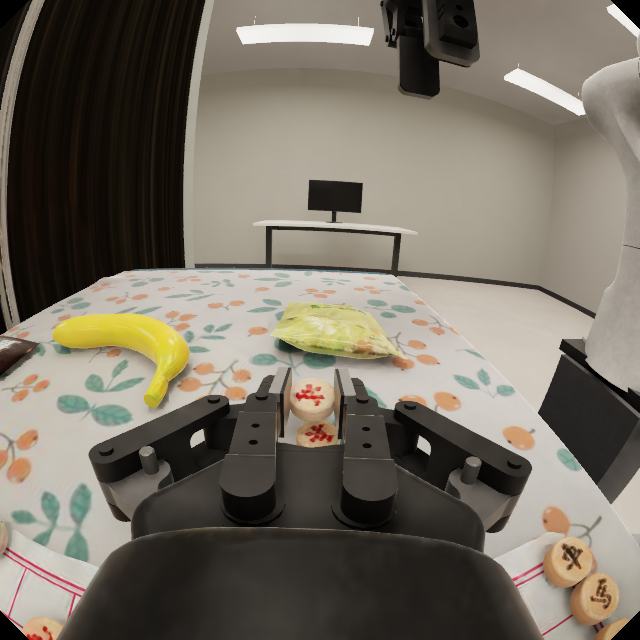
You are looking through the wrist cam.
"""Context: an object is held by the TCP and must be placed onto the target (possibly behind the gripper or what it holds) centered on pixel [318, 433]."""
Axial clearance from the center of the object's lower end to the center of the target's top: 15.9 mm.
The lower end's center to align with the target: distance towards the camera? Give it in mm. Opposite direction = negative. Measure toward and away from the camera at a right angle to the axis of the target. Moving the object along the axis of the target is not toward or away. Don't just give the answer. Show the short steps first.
Lower end at (312, 405), target at (318, 433)
Gap along the axis ≈ 15.9 mm
Pushed straight on, it lands at (311, 427)
Its miss has a component of 5.8 px farther from the camera
Scale that way ≈ 1.17 px/mm
Offset = 5.8 / 1.17 = 5.0 mm
Final answer: 5.0
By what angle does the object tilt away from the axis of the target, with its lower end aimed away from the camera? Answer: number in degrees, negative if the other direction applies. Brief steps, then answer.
Lower end at (312, 405)
10 mm back along its center line: (312, 392)
If it were straight, that would be at (312, 390)
The difference has a component of 1.9 px closer to the camera
At about 1.09 px/mm, that's 1.9 / 1.09 = 1.7 mm
Its back end leans asin(1.7 / 10) = 10° that way, so its lower end points farther from the camera
Final answer: 10
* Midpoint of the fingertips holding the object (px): (312, 389)
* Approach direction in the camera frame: [-0.05, 0.93, 0.36]
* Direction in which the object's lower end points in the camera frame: [-0.03, 0.85, 0.52]
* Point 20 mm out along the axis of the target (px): (320, 405)
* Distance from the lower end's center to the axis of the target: 6.5 mm
